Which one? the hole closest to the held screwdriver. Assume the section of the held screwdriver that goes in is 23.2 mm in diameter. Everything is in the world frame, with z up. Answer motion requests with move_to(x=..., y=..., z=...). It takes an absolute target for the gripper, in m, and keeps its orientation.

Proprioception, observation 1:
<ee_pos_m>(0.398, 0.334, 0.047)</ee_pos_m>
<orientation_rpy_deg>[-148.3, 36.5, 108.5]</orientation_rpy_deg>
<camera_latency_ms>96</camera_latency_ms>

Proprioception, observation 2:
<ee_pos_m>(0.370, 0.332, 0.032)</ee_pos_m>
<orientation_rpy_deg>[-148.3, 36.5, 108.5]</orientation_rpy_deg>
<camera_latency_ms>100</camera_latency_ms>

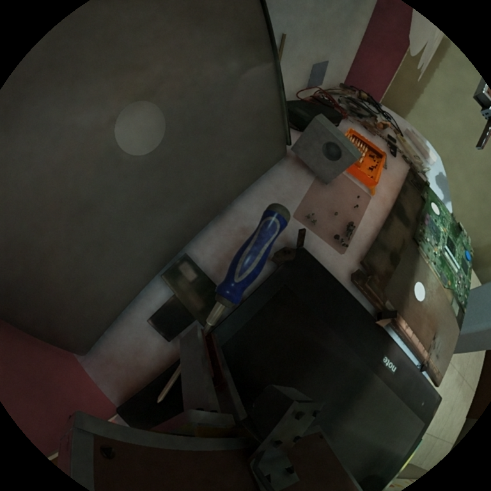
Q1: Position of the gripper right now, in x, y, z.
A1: (0.370, 0.332, 0.032)
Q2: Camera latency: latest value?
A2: 100 ms
